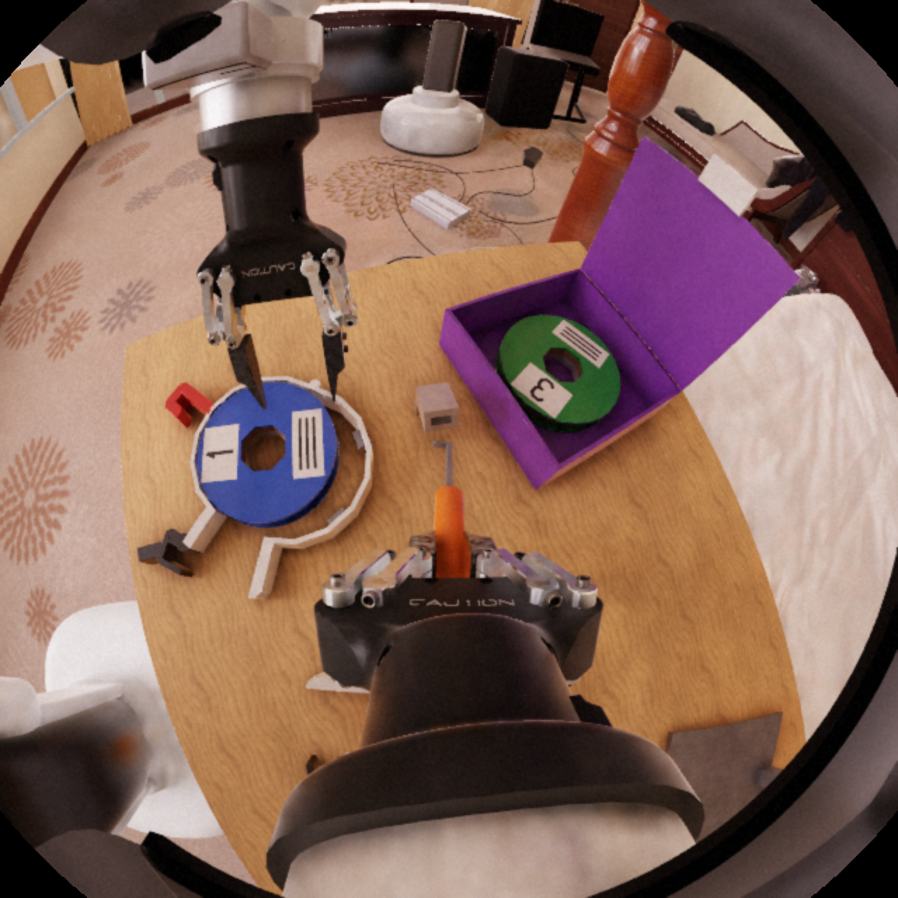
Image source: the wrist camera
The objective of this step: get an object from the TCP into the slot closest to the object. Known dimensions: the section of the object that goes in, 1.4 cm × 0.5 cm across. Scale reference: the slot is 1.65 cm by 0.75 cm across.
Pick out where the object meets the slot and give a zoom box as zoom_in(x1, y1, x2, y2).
zoom_in(360, 390, 510, 540)
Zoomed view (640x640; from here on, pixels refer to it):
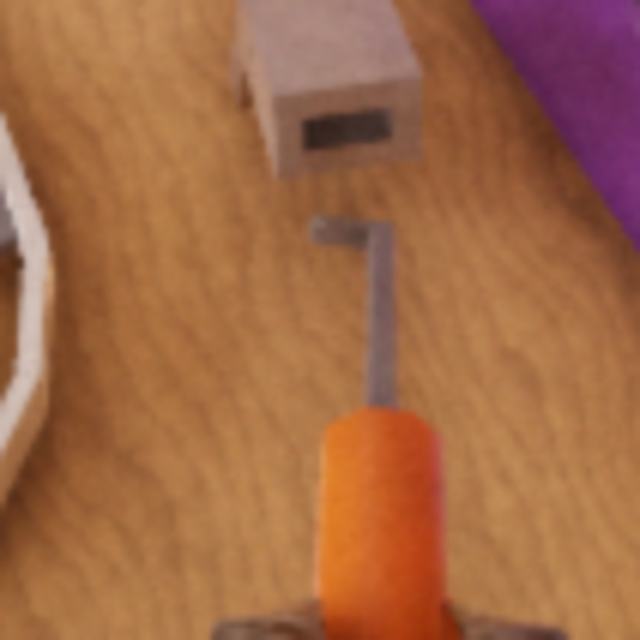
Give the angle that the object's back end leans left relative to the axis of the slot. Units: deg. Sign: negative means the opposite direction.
12
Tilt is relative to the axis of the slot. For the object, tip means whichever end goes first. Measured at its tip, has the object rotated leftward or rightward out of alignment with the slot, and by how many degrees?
Rightward, 12°
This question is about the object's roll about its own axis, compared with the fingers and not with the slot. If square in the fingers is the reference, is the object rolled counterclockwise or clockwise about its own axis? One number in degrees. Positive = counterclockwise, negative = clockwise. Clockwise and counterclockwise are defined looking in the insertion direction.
-6
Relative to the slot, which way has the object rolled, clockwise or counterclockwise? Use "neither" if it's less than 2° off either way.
clockwise
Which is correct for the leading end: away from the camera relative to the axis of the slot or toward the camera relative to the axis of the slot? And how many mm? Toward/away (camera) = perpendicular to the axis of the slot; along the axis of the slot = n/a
0 mm
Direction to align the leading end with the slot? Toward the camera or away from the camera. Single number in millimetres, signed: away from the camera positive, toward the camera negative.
0
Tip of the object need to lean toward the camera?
Yes
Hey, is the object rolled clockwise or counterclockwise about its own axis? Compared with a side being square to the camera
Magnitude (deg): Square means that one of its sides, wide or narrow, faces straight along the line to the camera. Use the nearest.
clockwise, 7°
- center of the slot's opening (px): [348, 129]
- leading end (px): [351, 228]
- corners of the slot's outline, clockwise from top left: [302, 118], [393, 106], [393, 139], [304, 152]
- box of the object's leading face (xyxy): [308, 212, 394, 244]
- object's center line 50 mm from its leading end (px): [347, 444]
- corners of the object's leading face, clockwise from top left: [311, 212], [394, 221], [390, 244], [308, 234]
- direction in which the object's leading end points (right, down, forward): [0.00, -0.65, 0.76]
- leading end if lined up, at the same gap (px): [379, 217]
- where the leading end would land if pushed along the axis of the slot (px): [321, 139]
